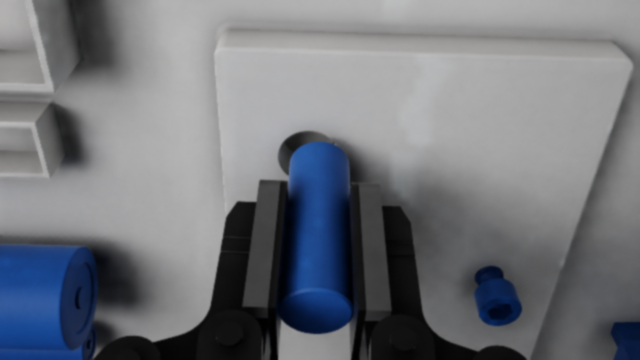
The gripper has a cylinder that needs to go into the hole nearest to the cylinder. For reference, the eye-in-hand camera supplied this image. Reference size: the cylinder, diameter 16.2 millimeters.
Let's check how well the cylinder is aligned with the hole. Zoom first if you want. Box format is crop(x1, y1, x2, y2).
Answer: crop(180, 80, 460, 360)
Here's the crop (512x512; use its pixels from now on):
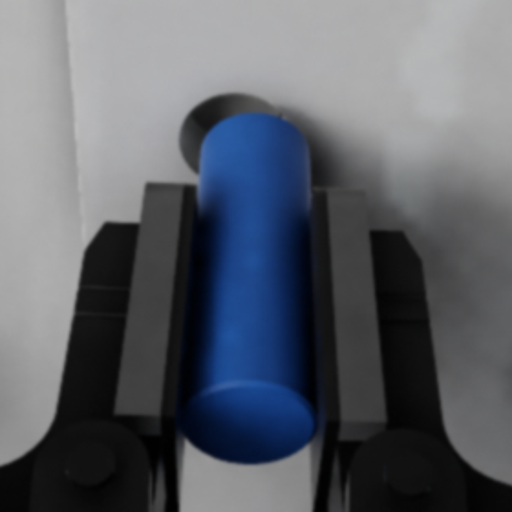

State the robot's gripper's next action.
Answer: Swing the cylinder's back end 6.8 degrees towards the camera, pivoting on its leading end. Shift the cylinder 3.0 mm left. Then slide it straight in.
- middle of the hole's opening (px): [235, 142]
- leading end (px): [255, 153]
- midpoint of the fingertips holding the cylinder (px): [252, 269]
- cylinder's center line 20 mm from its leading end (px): [252, 248]
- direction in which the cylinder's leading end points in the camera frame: [0.02, -0.67, 0.74]
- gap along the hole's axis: 3.0 mm
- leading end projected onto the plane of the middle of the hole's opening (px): [255, 142]
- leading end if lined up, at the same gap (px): [235, 153]
